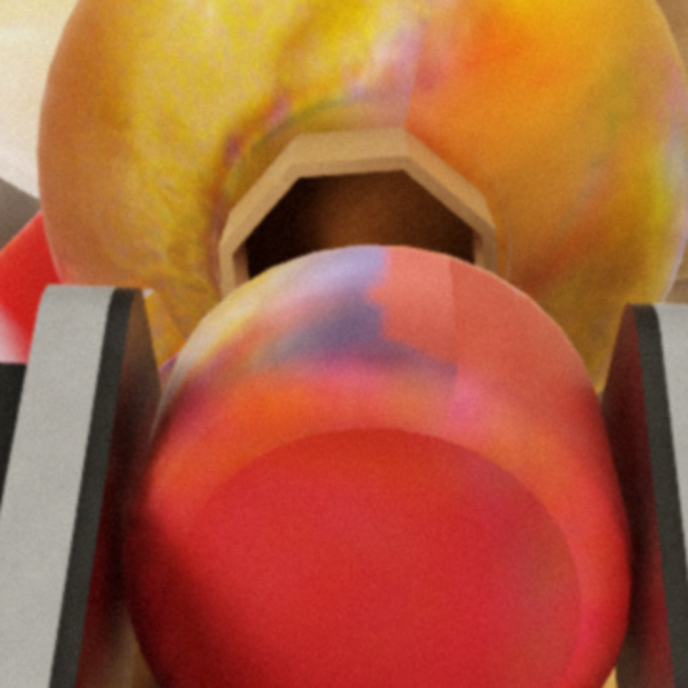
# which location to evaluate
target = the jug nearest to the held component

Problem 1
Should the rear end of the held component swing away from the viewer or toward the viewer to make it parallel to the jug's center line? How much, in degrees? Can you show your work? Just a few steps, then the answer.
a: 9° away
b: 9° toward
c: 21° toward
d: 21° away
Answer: If it were straight, the held component would be seen about 21° from end-on
It's seen about 30° from end-on
Its rear end leans 30 - 21 = 9° away from the viewer, so its leading end points toward the viewer
Answer: b

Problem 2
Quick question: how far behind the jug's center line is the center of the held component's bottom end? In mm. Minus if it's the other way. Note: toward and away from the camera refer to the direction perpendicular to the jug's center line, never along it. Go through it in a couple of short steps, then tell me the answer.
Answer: Leading end at (378,443), jug at (361,295)
Gap along the axis ≈ 34.4 mm
Pushed straight on, it lands at (375,318)
Its miss has a component of 22.8 px away from the viewer
Scale that way ≈ 9.45 px/mm
Offset = 22.8 / 9.45 = 2.4 mm
Answer: +2.4

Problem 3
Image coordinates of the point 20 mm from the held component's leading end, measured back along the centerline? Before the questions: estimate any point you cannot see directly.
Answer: (376,590)

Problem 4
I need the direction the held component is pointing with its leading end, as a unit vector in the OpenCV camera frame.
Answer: [0.07, -0.33, 0.94]

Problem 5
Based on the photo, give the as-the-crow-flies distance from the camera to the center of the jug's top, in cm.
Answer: 16.3 cm

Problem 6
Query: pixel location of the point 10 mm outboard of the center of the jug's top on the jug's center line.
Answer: (360,324)

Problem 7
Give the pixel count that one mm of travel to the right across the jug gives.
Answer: 9.8

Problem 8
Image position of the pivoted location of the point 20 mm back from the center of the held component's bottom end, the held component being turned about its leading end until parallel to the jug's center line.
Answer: (380,551)
